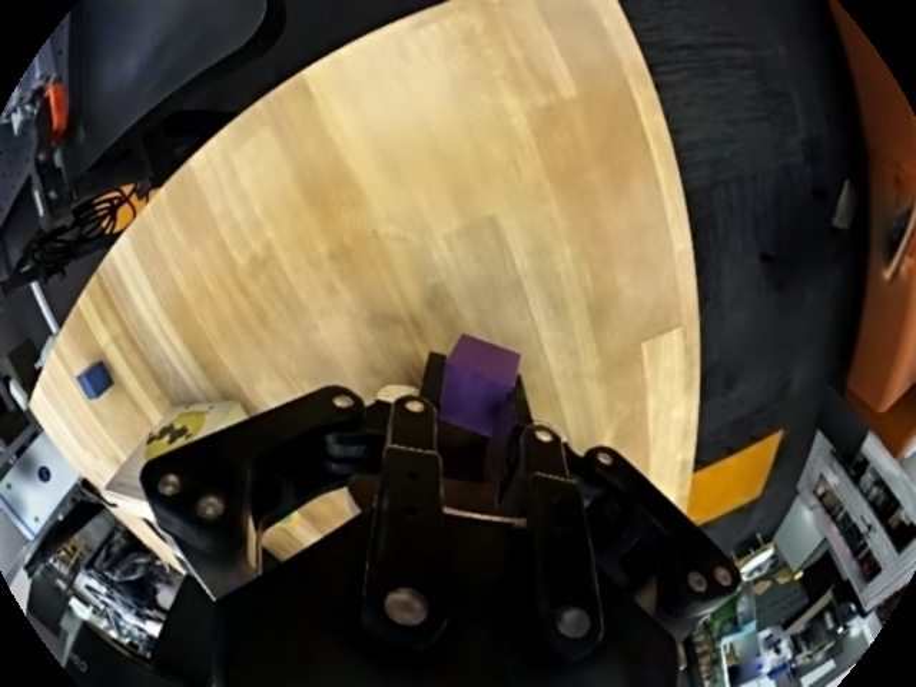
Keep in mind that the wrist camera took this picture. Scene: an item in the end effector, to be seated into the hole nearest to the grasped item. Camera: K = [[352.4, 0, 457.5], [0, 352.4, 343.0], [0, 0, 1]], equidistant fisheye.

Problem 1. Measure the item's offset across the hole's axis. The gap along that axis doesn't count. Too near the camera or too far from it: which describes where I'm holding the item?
Too far from it.

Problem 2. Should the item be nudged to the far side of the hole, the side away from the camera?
No

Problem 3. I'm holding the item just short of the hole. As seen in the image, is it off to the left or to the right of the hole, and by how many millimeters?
To the right, 1 mm

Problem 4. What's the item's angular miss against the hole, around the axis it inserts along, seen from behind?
13.0 degrees clockwise

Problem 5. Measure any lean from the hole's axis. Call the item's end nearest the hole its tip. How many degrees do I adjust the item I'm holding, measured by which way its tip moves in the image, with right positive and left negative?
7.1°

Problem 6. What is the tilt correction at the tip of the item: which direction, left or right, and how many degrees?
Right, 7.1°

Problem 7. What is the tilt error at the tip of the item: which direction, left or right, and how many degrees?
Left, 7.1°

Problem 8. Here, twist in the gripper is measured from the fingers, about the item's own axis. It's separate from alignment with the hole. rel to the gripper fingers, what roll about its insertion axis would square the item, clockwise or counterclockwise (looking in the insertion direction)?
counterclockwise

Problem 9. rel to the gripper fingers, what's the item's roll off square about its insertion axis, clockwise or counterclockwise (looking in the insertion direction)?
clockwise

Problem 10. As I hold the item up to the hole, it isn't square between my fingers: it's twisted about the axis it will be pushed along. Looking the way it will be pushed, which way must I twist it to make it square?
Counterclockwise
